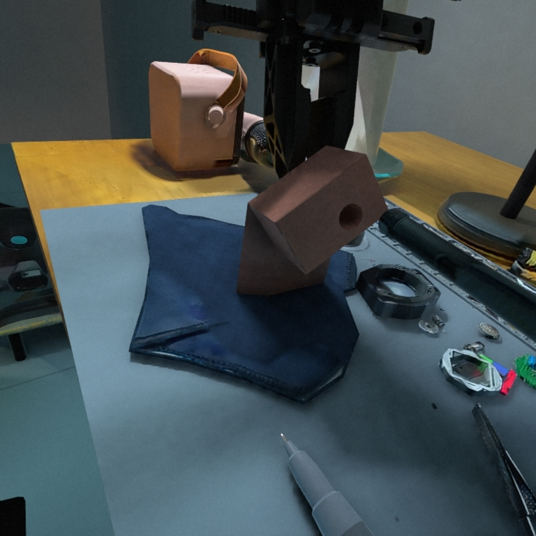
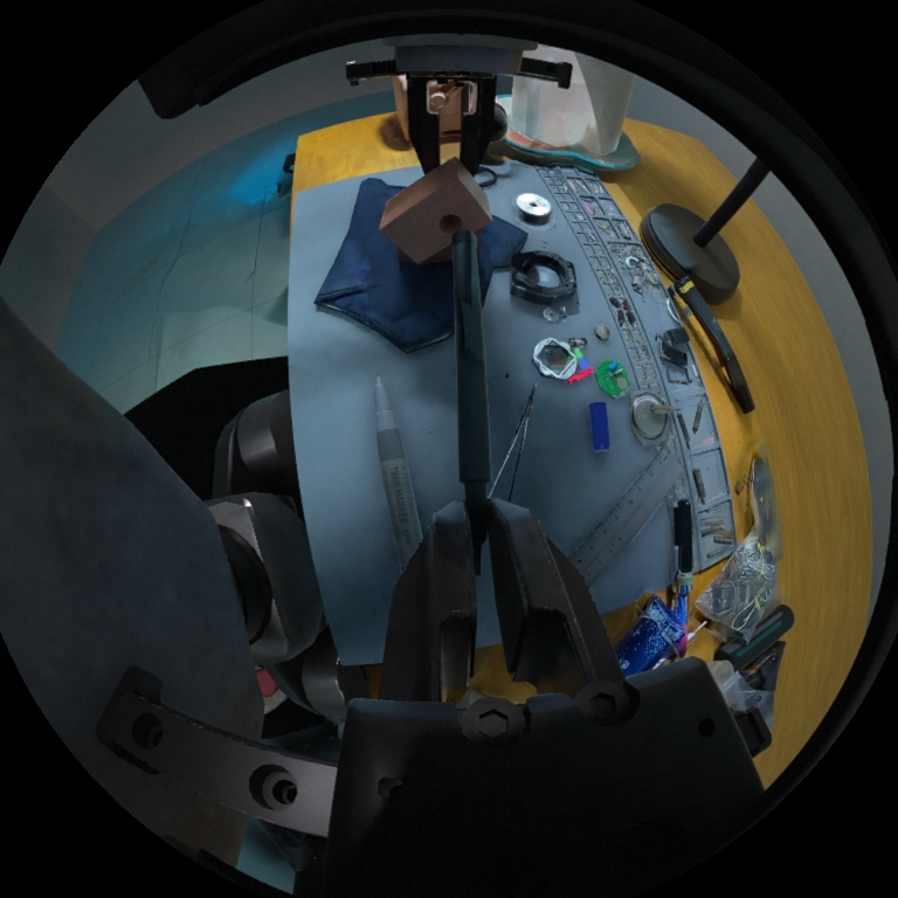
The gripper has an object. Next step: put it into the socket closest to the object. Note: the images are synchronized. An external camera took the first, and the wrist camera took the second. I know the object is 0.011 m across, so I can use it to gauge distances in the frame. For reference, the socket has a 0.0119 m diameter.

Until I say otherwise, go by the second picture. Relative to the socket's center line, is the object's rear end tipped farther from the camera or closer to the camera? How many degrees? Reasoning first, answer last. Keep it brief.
If it were straight, the object would be seen about 32° from end-on
It's seen about 40° from end-on
Its rear end leans 40 - 32 = 8° farther from the camera, so its leading end points closer to the camera
Answer: 8° farther
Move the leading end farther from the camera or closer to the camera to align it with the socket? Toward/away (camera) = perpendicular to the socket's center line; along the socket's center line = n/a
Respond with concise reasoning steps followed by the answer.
The second picture: leading end at [463, 237], socket at [451, 224]
The first picture: leading end at [389, 220], socket at [350, 216]
Let g be the gap along the axis, d the offset away from the second picture's camera, and s the offset to the right in the second picture
s ≈ 5.4 mm
In the second picture it looks 6.3 mm out along the axis: 0.5 g + 0.87 d - 0.03 s = 6.3
In the first picture it looks -5.2 mm across the axis (down is positive): 0.89 d - 0.45 s = -5.2
Solving: g = 18.3 mm, d = -3.1 mm
Answer: farther
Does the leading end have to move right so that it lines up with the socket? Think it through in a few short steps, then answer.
Leading end at [463, 237], socket at [451, 224]
Gap along the axis ≈ 18.4 mm
Pushed straight in, it lands at [461, 218]
Its miss has a component of 11.2 px right
Scale that way ≈ 2.07 px/mm
Offset = 11.2 / 2.07 = 5.4 mm
Answer: no
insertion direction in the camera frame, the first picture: [-0.36, -0.38, 0.85]
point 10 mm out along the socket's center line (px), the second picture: [451, 234]
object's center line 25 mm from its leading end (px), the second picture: [466, 275]
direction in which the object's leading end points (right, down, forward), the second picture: [-0.02, -0.97, 0.23]
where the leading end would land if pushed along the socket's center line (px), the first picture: [362, 208]
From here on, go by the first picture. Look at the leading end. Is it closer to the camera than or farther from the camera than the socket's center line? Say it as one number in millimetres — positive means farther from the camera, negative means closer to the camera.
3.6
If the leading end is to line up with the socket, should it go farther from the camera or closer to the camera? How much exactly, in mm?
3.6 mm closer
